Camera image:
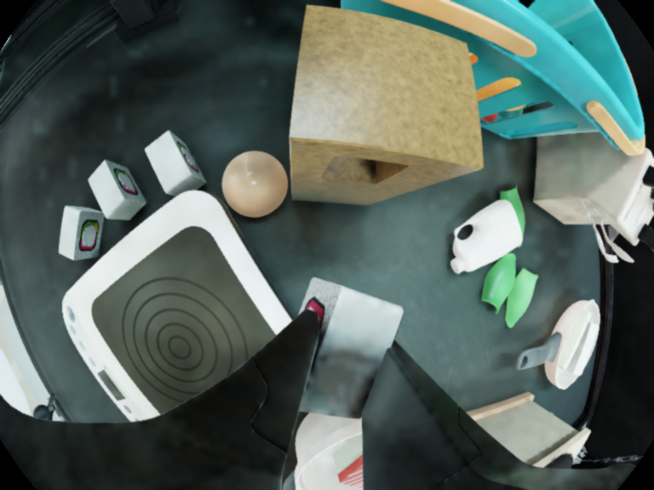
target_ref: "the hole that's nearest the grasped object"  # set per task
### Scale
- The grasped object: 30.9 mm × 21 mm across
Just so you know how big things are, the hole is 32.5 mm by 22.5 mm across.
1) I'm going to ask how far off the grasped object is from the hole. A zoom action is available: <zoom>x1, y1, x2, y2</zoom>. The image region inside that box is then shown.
<zoom>160, 40, 540, 420</zoom>
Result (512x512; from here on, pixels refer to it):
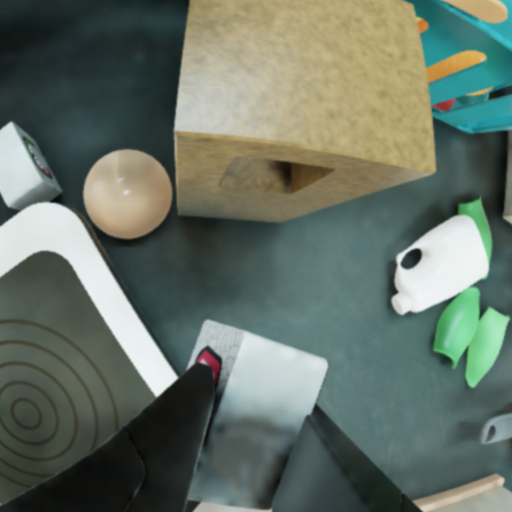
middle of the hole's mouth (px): (268, 178)
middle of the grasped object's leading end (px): (260, 337)
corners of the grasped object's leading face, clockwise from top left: (205, 318), (246, 330), (331, 360), (269, 341)
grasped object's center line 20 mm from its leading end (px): (231, 417)
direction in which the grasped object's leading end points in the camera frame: [0.34, -0.93, 0.14]
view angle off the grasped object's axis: 89 degrees
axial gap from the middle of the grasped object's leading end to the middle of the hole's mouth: 38.1 mm
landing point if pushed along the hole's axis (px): (270, 173)

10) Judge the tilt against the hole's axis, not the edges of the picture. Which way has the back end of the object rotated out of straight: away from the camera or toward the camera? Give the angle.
Toward the camera, 13°

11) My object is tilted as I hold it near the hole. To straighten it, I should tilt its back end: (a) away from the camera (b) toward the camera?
a

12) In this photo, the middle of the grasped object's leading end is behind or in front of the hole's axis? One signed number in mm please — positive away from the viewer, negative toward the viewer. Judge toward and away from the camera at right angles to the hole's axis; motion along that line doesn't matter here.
-5.4

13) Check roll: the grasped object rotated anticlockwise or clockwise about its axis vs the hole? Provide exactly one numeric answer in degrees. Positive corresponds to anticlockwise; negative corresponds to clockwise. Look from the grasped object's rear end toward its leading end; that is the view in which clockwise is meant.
-9

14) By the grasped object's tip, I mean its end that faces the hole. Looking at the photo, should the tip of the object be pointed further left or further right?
It should be pointed further left.

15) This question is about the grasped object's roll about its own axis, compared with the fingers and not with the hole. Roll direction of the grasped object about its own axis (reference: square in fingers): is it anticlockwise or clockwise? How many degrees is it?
10 degrees clockwise
